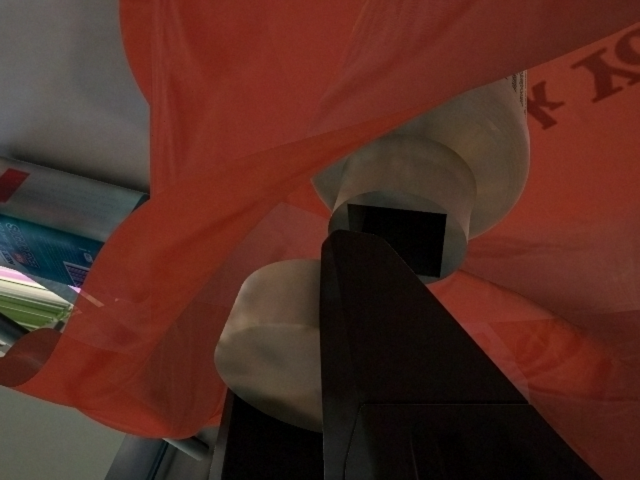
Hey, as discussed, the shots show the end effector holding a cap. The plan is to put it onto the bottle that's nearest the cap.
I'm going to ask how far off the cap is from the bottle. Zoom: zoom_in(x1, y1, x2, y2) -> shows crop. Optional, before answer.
zoom_in(160, 110, 520, 470)
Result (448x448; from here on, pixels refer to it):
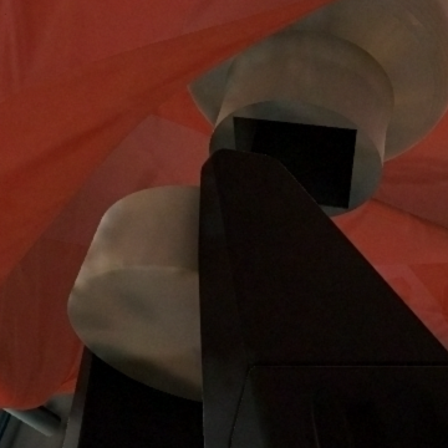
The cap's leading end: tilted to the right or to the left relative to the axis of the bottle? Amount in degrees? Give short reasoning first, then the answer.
Leading end at (214,267)
10 mm back along its center line: (200,321)
If it were straight, that would be at (199,321)
The difference has a component of 0.9 px to the right
At about 6.57 px/mm, that's 0.9 / 6.57 = 0.1 mm
Its rear end leans asin(0.1 / 10) = 1° that way, so its leading end points to the left
Final answer: 1° left
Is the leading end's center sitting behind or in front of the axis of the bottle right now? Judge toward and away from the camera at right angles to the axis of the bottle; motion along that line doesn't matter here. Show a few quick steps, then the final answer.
Leading end at (214,267), bottle at (292,165)
Gap along the axis ≈ 23.4 mm
Pushed straight on, it lands at (243,161)
Its miss has a component of 8.3 px away from the viewer
Scale that way ≈ 3.62 px/mm
Offset = 8.3 / 3.62 = 2.3 mm
Final answer: behind
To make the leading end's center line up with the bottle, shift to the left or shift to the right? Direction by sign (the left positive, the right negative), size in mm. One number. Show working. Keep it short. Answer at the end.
Leading end at (214,267), bottle at (292,165)
Gap along the axis ≈ 23.4 mm
Pushed straight on, it lands at (243,161)
Its miss has a component of 48.7 px to the left
Scale that way ≈ 5.52 px/mm
Offset = 48.7 / 5.52 = 8.8 mm
Final answer: -8.8
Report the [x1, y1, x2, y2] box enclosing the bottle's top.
[209, 100, 382, 219]
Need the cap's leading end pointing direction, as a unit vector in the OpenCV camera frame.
[0.23, -0.72, 0.66]
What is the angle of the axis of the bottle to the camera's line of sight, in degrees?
48
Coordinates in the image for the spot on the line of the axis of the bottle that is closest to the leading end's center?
(269,273)
